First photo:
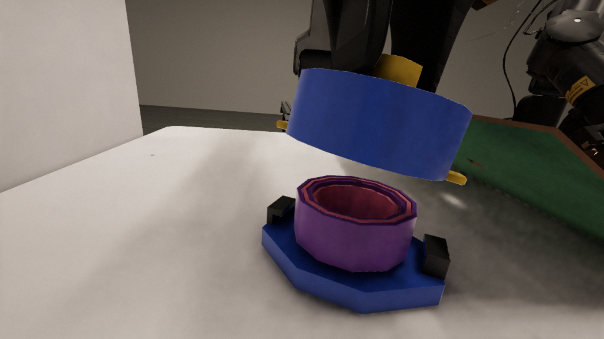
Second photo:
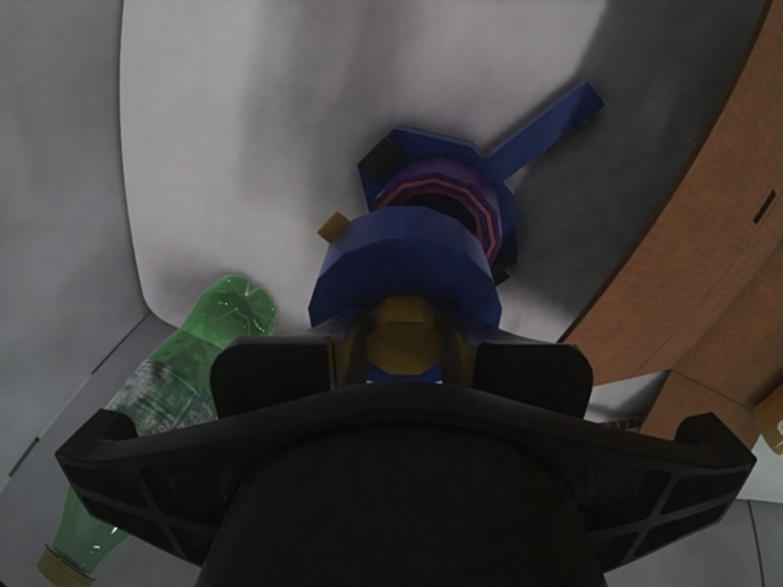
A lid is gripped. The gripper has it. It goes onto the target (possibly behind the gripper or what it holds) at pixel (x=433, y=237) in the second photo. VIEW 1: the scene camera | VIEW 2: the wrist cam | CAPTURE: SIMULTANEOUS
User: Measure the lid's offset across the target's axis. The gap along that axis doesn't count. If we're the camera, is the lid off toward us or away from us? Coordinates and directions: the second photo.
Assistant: away from us
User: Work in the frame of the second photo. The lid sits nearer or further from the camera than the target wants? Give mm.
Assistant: Further, 10.7 mm.
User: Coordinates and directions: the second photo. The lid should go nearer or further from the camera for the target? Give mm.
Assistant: Nearer, 10.7 mm.
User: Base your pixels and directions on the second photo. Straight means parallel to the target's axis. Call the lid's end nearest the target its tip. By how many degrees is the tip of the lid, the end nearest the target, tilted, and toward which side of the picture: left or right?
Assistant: 11.0° to the left
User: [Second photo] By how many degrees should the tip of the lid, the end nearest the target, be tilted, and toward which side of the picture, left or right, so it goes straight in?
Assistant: 11.0° to the right
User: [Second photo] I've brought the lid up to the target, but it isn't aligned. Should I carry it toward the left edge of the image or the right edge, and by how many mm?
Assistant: The right edge, 5.1 mm
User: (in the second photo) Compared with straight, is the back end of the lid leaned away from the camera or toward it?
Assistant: Toward the camera
